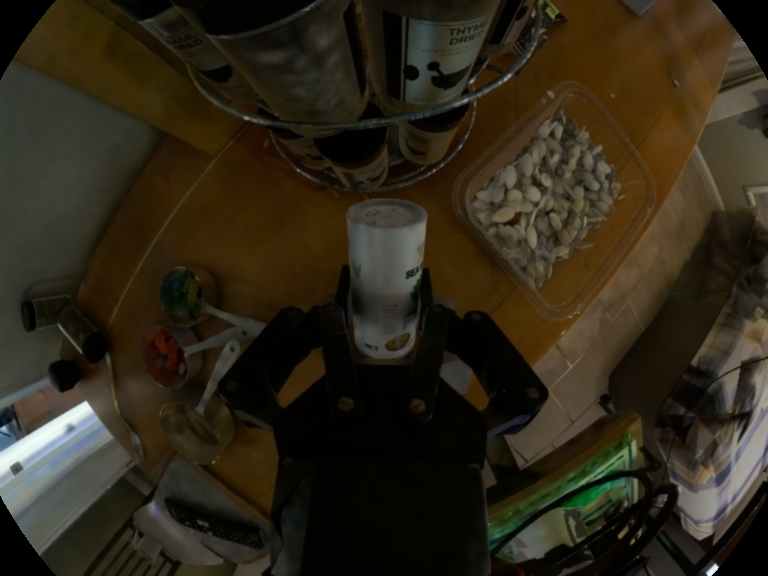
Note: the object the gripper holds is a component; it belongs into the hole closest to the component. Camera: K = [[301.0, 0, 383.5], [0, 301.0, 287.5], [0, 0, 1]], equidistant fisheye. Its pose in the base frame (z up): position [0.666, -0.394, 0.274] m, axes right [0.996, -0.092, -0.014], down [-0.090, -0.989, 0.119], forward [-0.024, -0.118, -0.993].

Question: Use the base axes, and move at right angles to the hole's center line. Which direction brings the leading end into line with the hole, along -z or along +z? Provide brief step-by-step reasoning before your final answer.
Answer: Move right ≈ 0.6 mm, along [0.99, -0.11, 0.00]
Move farther from the camera ≈ 5.2 mm, along [0.04, 0.42, -0.90]
z: 0.6 × 0.0 + 5.2 × -0.9 = -4.7 mm
Answer: -z
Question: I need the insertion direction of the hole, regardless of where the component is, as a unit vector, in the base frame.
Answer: [-0.10, -0.90, -0.43]
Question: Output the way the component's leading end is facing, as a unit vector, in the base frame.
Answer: [-0.10, -0.87, -0.49]
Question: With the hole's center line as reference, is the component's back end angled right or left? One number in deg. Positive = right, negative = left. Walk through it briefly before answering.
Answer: Leading end at (384, 338)
50 mm back along its center line: (385, 277)
If it were straight, that would be at (385, 274)
The difference has a component of 0.1 px right
At about 1.72 px/mm, that's 0.1 / 1.72 = 0.1 mm
Its back end leans asin(0.1 / 50) = 0° that way
Answer: 0
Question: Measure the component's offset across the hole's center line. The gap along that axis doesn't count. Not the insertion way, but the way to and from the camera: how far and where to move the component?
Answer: 5.2 mm farther from the camera
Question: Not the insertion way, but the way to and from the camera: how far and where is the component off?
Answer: 5.2 mm too close to the camera
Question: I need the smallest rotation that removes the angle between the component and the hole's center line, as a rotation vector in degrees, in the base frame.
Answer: [-4, 0, 0]
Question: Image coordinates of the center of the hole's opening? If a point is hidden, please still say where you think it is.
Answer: (385, 335)
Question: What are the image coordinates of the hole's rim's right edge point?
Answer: (418, 335)
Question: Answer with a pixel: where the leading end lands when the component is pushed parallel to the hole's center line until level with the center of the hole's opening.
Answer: (384, 340)
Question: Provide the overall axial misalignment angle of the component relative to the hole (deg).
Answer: 4
